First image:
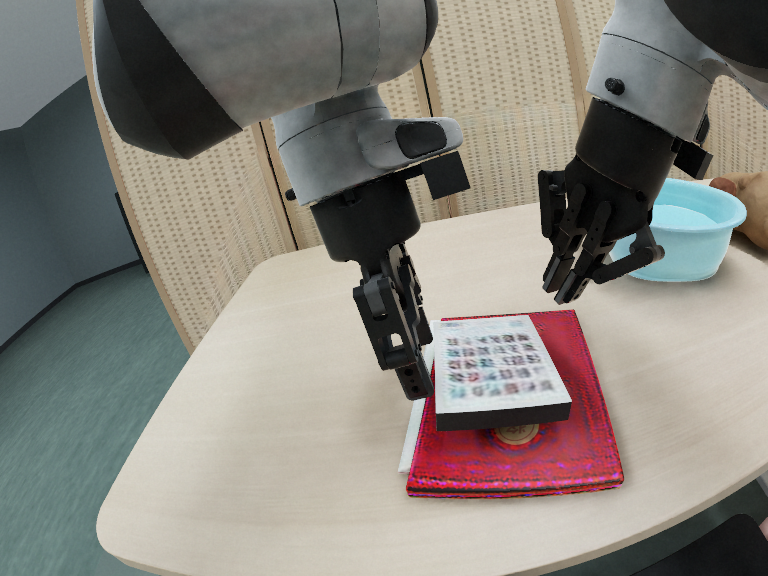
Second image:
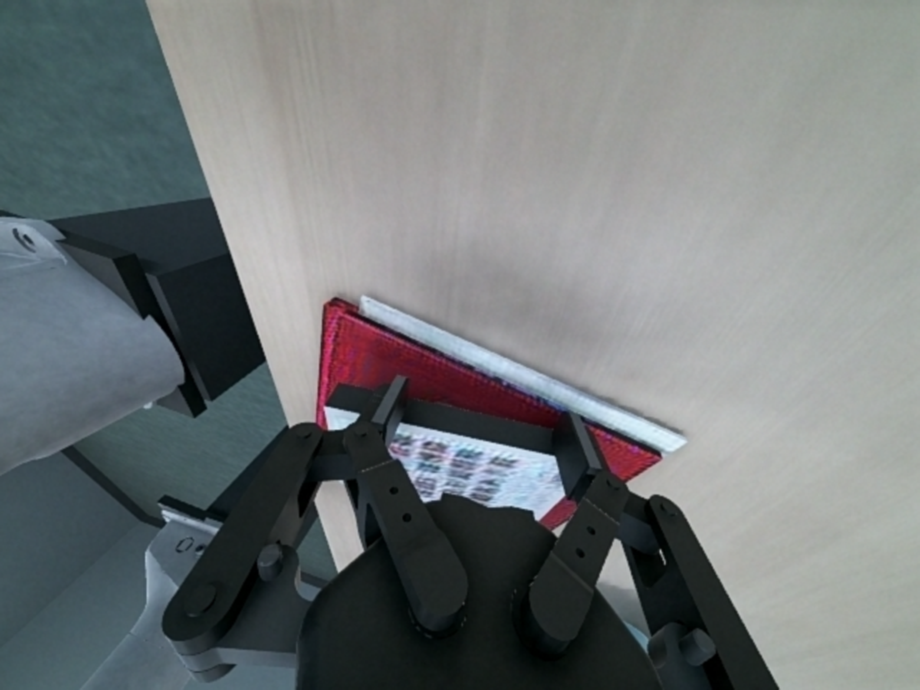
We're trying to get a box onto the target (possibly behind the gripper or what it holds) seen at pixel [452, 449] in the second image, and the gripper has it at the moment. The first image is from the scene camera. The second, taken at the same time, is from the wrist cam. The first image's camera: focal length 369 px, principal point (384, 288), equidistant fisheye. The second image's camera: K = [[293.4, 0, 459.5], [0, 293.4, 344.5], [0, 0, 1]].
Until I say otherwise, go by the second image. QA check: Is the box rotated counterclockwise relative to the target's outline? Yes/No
Yes
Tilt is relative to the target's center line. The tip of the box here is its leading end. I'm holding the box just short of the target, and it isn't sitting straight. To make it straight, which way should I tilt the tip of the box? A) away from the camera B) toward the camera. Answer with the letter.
A
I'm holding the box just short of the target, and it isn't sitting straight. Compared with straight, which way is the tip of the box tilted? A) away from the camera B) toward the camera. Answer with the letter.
B
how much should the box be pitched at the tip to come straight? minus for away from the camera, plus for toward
-6°
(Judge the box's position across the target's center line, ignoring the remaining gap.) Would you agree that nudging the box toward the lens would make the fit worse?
Yes
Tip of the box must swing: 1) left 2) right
2
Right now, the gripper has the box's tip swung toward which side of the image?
Left
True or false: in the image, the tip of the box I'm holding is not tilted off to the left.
False
